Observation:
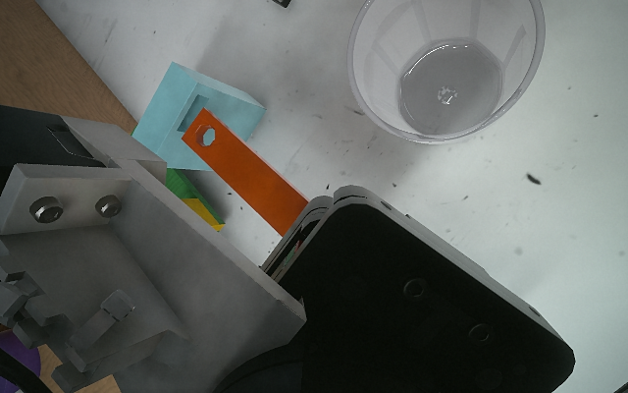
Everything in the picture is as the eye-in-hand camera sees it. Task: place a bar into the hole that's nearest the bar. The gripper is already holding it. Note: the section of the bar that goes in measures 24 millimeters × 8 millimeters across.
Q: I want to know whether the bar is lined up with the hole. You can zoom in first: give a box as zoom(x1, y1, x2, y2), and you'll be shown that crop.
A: zoom(160, 50, 340, 230)
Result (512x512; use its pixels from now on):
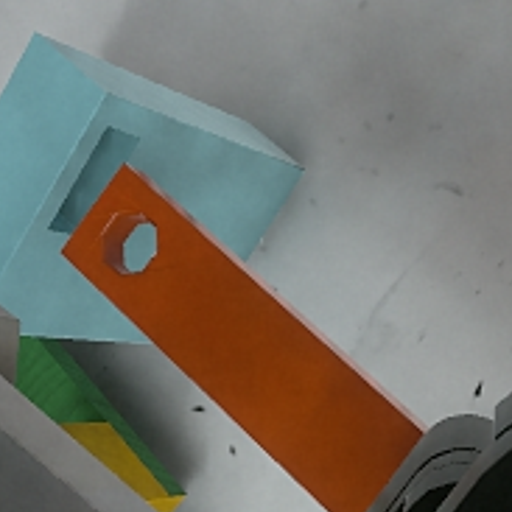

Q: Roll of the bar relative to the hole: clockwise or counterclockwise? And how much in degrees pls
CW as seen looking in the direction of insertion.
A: 7° clockwise

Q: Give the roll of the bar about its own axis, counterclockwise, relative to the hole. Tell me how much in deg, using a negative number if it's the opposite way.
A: -7

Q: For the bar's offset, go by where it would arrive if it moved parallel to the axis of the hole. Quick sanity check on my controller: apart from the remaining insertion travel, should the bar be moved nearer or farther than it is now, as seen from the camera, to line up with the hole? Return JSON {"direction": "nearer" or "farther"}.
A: {"direction": "farther"}

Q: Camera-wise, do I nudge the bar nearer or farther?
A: farther

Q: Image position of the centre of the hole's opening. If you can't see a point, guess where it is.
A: [94, 183]

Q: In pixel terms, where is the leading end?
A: [102, 212]

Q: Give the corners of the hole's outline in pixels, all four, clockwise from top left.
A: [107, 126], [141, 137], [82, 236], [47, 229]

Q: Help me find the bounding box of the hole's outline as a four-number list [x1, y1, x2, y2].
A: [47, 126, 141, 236]

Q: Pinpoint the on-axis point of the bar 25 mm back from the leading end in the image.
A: [175, 280]

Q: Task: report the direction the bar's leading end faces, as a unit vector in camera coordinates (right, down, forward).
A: [-0.71, -0.63, 0.30]

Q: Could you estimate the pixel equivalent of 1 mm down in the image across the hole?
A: 4.5

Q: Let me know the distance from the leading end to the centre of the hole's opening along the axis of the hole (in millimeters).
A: 10.8

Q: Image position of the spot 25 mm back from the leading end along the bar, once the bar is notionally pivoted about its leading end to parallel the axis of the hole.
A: [176, 280]

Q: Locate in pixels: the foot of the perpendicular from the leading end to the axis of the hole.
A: [125, 211]

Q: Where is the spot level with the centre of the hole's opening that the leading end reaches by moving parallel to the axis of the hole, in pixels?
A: [71, 183]

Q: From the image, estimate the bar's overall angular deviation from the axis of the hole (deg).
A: 1
